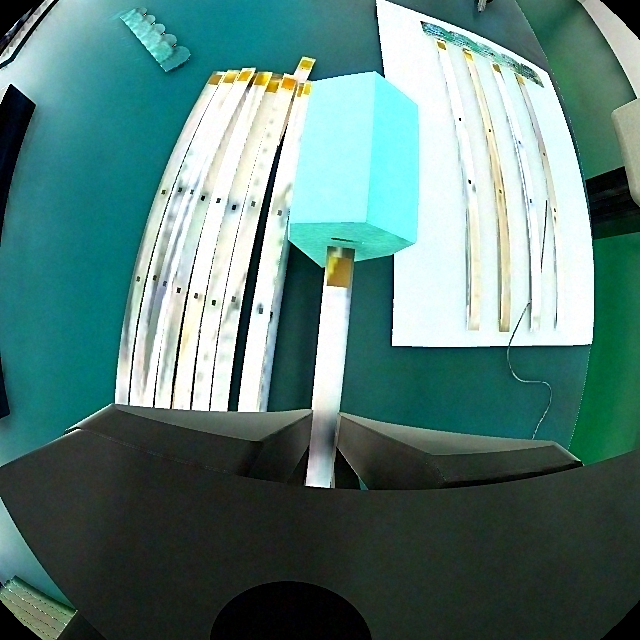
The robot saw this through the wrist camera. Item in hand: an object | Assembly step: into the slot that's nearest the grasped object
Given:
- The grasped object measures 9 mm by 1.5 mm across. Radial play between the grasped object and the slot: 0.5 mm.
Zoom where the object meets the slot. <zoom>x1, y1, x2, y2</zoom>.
<zoom>290, 220, 390, 320</zoom>
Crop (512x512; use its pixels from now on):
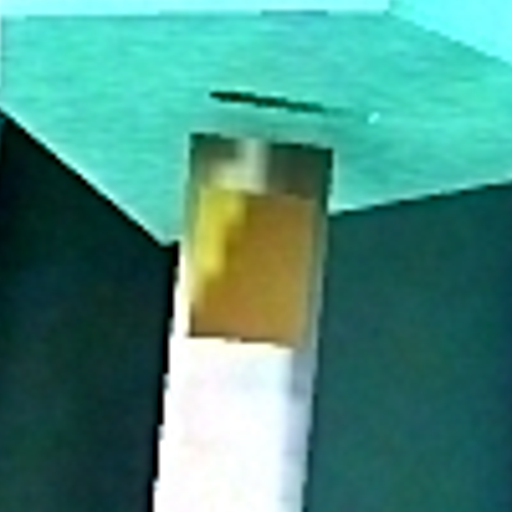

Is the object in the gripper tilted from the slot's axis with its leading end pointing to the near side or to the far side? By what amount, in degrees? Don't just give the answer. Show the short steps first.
If it were straight, the object would be seen about 77° from end-on
It's seen about 75° from end-on
Its tail end leans 77 - 75 = 2° to the near side, so its leading end points to the far side
So: Far side, 2°

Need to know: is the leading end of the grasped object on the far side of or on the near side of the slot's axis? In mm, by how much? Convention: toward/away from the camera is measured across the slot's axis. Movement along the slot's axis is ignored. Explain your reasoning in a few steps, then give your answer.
Leading end at (262, 142), slot at (294, 106)
Gap along the axis ≈ 1.1 mm
Pushed straight in, it lands at (263, 125)
Its miss has a component of 22.3 px to the far side
Scale that way ≈ 3.81 px/mm
Offset = 22.3 / 3.81 = 5.9 mm
So: Far side, 5.9 mm

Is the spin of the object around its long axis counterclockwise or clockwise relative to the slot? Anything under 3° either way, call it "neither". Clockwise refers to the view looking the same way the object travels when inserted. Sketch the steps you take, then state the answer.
Across its leading end, its midline runs from (191, 135) to (332, 150)
Matched to the slot, that would run from (191, 133) to (331, 151)
So it's rolled about 7° counterclockwise
So: Counterclockwise
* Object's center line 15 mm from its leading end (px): (240, 376)
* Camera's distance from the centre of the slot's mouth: 9.0 cm
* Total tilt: 2°
